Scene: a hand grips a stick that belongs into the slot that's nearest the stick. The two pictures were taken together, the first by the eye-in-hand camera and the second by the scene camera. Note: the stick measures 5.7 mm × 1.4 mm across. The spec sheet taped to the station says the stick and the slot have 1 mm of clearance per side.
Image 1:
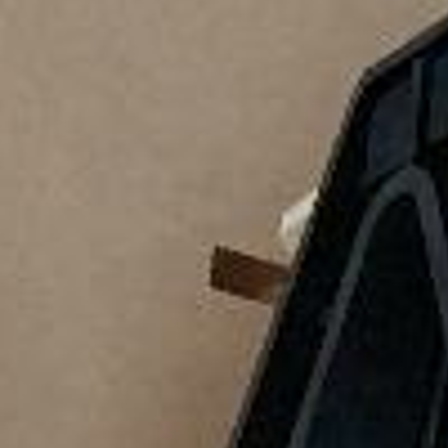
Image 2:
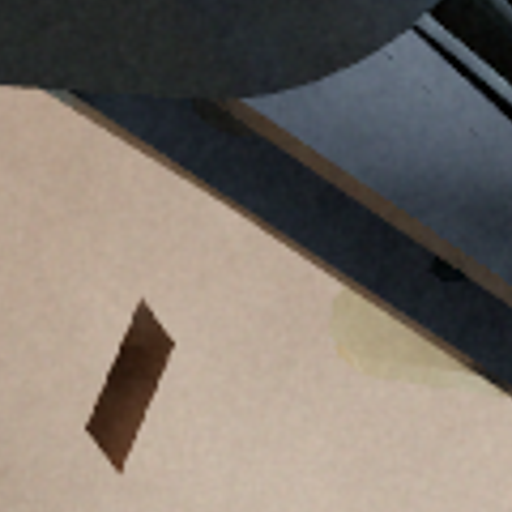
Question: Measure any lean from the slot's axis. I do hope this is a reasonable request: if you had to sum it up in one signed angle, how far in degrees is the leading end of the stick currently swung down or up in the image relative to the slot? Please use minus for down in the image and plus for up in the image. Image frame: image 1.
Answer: -4°
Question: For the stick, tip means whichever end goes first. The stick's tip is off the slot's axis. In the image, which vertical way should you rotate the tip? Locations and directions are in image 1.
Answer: Up
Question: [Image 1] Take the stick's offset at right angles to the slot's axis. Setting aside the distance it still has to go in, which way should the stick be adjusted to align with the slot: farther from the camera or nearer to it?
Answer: Farther
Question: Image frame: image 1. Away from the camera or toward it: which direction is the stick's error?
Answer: Toward the camera.
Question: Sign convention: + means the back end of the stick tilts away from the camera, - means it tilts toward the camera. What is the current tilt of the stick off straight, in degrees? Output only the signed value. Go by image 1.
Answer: +10
